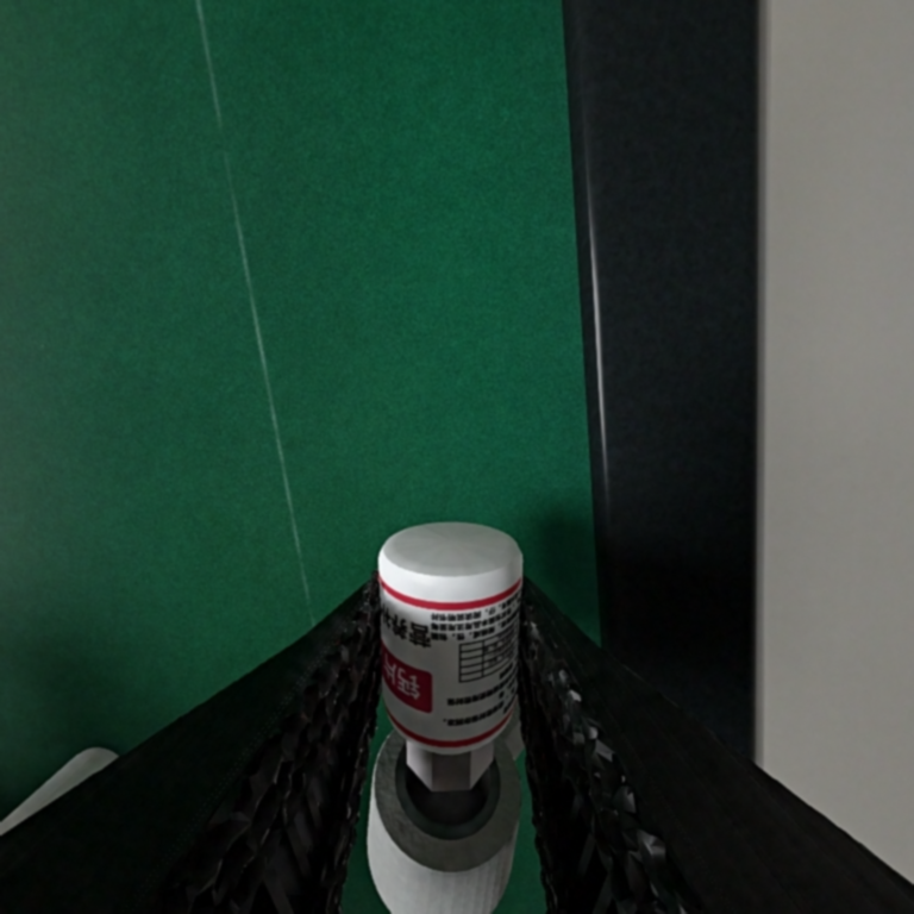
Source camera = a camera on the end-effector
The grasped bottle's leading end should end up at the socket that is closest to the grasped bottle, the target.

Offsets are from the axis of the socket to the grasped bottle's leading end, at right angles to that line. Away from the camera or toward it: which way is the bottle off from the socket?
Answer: toward
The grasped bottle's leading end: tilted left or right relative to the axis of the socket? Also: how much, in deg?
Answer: Right, 6°
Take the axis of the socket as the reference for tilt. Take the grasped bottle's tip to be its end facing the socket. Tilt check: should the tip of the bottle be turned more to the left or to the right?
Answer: left
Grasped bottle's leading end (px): (449, 743)
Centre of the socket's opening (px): (448, 771)
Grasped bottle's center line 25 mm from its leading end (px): (450, 662)
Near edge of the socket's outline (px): (441, 825)
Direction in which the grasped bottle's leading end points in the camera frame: [-0.01, 0.99, 0.13]
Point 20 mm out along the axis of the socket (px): (455, 712)
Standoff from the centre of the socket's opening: 14.6 mm
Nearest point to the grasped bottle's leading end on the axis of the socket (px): (453, 728)
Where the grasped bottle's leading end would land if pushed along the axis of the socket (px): (444, 788)
